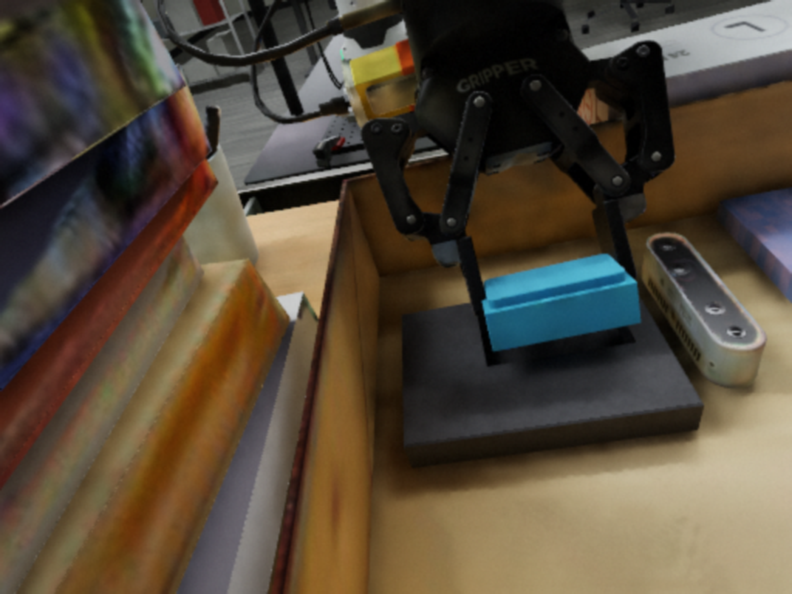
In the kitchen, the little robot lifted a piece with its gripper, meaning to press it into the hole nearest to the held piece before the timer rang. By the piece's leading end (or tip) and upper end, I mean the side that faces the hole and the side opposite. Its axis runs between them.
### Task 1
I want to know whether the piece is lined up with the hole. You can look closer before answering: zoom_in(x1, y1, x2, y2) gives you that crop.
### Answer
zoom_in(430, 140, 780, 490)
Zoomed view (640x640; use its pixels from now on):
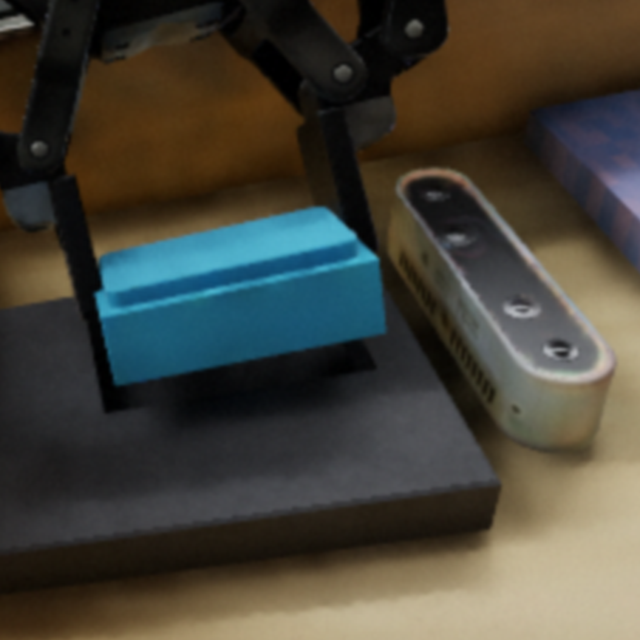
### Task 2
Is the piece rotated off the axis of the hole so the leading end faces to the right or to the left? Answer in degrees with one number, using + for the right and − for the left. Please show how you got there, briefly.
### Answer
Leading end at (232,332)
20 mm back along its center line: (221,261)
If it were straight, that would be at (230,274)
The difference has a component of 8.4 px to the left
At about 4.28 px/mm, that's 8.4 / 4.28 = 2.0 mm
Its upper end leans asin(2.0 / 20) = 6° that way, so its leading end points to the right
So: 6
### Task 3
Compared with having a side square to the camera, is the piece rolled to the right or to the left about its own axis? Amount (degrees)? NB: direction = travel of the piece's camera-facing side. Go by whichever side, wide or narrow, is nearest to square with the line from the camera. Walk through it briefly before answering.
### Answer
Across its leading end, its midline runs from (109,357) to (362,306)
Square to the camera, that would run from (108,349) to (367,314)
So it's rolled about 8° to the right
So: 8° right
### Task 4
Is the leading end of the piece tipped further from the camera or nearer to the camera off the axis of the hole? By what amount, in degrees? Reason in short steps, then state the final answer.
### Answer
Leading end at (232,332)
20 mm back along its center line: (221,261)
If it were straight, that would be at (230,274)
The difference has a component of 16.4 px further from the camera
At about 2.67 px/mm, that's 16.4 / 2.67 = 6.1 mm
Its upper end leans asin(6.1 / 20) = 18° that way, so its leading end points nearer to the camera
So: 18° nearer
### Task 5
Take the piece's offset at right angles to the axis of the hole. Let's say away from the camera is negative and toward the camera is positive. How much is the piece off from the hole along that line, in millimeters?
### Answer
+8.3 mm
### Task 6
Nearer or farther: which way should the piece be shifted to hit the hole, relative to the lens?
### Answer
Farther
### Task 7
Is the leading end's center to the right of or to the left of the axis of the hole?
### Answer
Right
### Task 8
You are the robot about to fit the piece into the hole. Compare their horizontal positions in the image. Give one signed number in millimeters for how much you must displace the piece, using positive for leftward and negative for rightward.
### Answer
+3.2 mm
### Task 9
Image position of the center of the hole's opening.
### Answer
(220,342)
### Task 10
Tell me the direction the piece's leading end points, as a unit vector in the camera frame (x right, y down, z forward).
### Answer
[0.26, 0.90, 0.34]
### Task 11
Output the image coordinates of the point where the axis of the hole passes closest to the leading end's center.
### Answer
(218,311)
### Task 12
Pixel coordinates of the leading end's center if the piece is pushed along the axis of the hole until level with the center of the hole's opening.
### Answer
(234,364)
